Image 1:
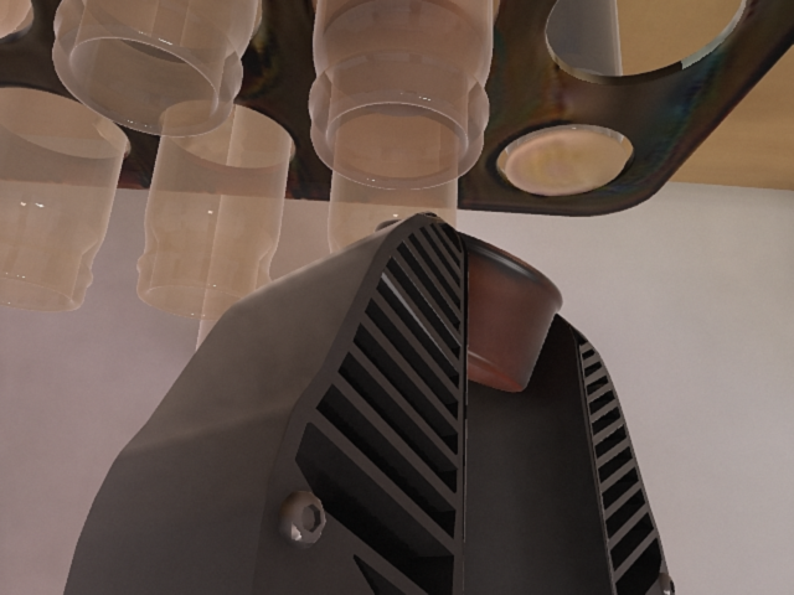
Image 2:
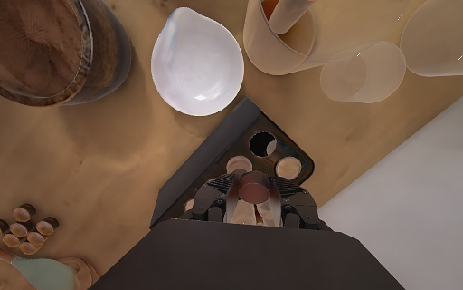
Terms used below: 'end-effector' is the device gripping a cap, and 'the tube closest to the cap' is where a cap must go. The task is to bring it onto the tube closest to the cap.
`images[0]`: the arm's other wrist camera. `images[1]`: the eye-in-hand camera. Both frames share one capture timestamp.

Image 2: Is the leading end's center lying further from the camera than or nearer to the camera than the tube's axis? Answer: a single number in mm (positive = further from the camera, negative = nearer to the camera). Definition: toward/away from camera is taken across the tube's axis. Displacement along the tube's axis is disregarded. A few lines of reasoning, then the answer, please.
Image 2: leading end at (254, 182), tube at (240, 178)
Image 1: leading end at (467, 266), tube at (396, 150)
Let g be the gap along the axis, d the offset away from image 2's camera, and s the offset to the right in image 2
s ≈ 14.1 mm
In image 2 it looks 4.4 mm out along the axis: 0.45 g + 0.89 d - 0.07 s = 4.4
In image 1 it looks 16.8 mm out along the axis: 0.84 g + 0.42 d + 0.33 s = 16.8
Solving: g = 15.3 mm, d = -1.7 mm
Final answer: -1.7
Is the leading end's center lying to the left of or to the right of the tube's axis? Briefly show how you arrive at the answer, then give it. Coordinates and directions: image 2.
Leading end at (254, 182), tube at (240, 178)
Gap along the axis ≈ 15.1 mm
Pushed straight on, it lands at (253, 175)
Its miss has a component of 13.4 px to the right
Scale that way ≈ 0.95 px/mm
Offset = 13.4 / 0.95 = 14.1 mm
Final answer: Right
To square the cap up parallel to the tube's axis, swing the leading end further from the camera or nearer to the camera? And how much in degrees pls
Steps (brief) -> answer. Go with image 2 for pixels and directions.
Leading end at (254, 182)
10 mm back along its center line: (254, 190)
If it were straight, that would be at (255, 187)
The difference has a component of 3.1 px further from the camera
At about 0.96 px/mm, that's 3.1 / 0.96 = 3.2 mm
Its rear end leans asin(3.2 / 10) = 19° that way, so its leading end points nearer to the camera
Final answer: 19° further
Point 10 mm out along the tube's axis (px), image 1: (392, 209)
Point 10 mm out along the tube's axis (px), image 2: (240, 183)
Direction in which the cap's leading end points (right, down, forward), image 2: [0.14, -0.60, 0.79]
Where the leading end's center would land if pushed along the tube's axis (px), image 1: (468, 180)
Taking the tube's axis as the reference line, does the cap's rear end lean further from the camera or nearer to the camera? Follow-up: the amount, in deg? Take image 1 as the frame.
7° further
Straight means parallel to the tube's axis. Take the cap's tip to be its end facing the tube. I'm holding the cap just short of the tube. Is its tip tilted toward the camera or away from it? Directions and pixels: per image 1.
Toward the camera.
